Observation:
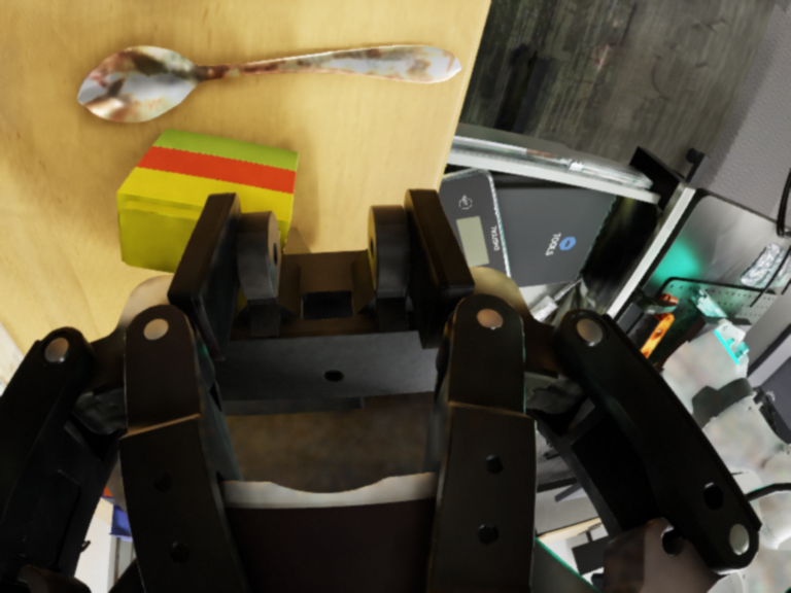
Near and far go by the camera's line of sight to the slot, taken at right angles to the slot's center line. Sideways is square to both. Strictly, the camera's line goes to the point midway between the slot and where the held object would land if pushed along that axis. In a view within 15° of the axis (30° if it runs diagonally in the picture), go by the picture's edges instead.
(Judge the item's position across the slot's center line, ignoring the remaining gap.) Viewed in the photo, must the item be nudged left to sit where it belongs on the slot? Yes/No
Yes
